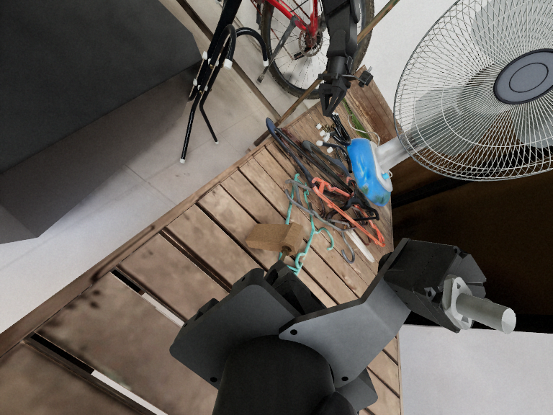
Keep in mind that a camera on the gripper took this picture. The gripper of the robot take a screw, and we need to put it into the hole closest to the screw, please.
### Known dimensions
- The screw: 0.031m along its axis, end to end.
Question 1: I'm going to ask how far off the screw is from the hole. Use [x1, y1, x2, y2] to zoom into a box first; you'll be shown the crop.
[240, 210, 340, 310]
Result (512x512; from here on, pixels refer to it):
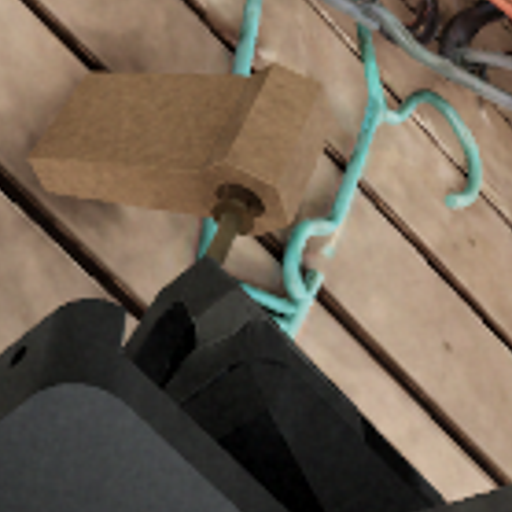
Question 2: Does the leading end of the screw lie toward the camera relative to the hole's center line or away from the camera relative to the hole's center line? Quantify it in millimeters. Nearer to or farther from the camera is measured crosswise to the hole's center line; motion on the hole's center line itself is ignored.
toward, 3 mm
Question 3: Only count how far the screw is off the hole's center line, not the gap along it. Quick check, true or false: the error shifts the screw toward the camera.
True
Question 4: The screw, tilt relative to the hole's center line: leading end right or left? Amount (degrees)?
0 degrees
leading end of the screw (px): (236, 209)
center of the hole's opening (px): (239, 200)
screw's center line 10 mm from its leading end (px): (221, 242)
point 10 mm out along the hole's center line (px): (223, 234)
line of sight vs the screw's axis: 52 degrees
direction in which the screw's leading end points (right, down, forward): [0.38, -0.54, 0.75]
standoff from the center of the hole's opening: 5 mm
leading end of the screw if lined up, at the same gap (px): (232, 216)
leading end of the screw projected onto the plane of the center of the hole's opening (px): (244, 194)
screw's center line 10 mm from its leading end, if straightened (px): (220, 244)
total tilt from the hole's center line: 5 degrees
